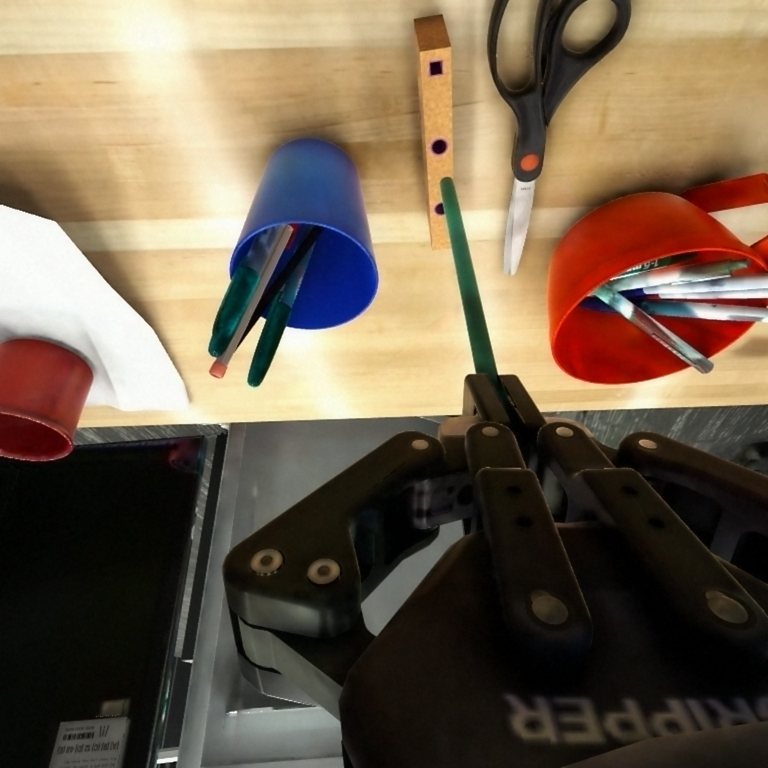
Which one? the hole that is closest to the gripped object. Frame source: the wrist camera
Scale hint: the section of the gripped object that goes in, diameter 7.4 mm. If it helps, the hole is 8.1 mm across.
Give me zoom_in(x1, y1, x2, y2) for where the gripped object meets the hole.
zoom_in(380, 120, 500, 240)
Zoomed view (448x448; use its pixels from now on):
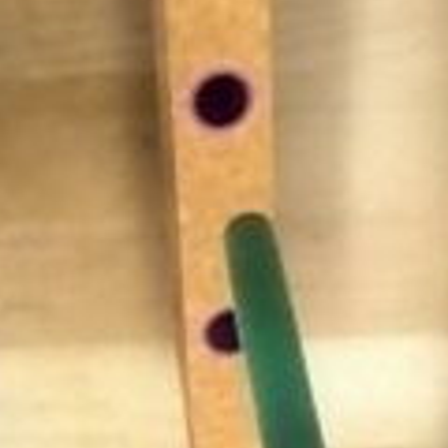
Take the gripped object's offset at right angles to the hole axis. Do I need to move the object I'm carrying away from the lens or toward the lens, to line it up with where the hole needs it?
I need to move it away from the lens.
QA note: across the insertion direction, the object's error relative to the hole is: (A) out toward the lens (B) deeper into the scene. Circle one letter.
A
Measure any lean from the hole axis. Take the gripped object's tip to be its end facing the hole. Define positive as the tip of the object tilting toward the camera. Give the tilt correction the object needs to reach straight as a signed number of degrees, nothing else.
4
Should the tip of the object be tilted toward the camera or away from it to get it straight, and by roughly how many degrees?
Toward the camera, 4°
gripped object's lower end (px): [247, 231]
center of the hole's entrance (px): [221, 100]
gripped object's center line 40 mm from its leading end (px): [284, 404]
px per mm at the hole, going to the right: 6.9
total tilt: 4°
